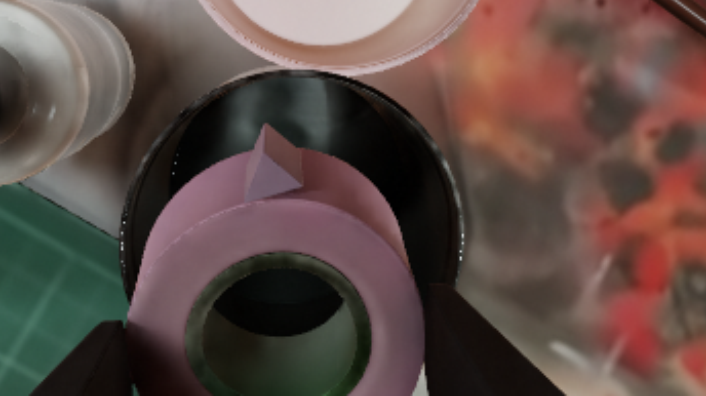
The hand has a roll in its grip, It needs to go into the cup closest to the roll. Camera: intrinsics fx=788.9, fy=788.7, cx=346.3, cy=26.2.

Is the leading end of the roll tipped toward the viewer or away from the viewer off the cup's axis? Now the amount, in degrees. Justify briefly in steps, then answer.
If it were straight, the roll would be seen about 17° from end-on
It's seen about 29° from end-on
Its back end leans 29 - 17 = 12° away from the viewer, so its leading end points toward the viewer
Final answer: 12° toward

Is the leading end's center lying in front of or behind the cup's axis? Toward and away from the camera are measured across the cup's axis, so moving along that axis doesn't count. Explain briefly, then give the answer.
Leading end at (277, 270), cup at (295, 242)
Gap along the axis ≈ 21.2 mm
Pushed straight in, it lands at (275, 235)
Its miss has a component of 9.1 px toward the viewer
Scale that way ≈ 5.31 px/mm
Offset = 9.1 / 5.31 = 1.7 mm
Final answer: In front
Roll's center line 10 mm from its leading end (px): (277, 304)
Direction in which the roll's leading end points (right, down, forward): [-0.09, -0.20, 0.98]
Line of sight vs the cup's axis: 16°
